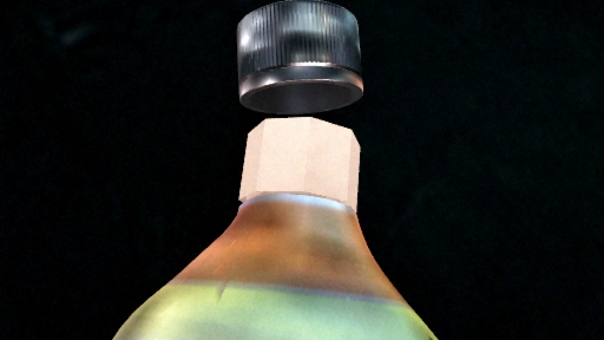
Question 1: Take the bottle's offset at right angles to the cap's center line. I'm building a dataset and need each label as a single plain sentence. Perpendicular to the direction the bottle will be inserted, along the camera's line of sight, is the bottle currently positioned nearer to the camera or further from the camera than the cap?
It is positioned nearer to the camera.
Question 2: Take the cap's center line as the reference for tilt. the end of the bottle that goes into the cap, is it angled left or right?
right
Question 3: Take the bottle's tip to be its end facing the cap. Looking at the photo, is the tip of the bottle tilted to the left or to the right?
To the right.
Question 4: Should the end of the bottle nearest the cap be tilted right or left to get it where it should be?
left
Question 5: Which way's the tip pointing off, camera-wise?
Away from the camera.
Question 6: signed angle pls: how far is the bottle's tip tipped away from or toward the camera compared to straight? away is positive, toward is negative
+12°
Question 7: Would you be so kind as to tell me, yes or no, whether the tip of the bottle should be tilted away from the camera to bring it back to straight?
No
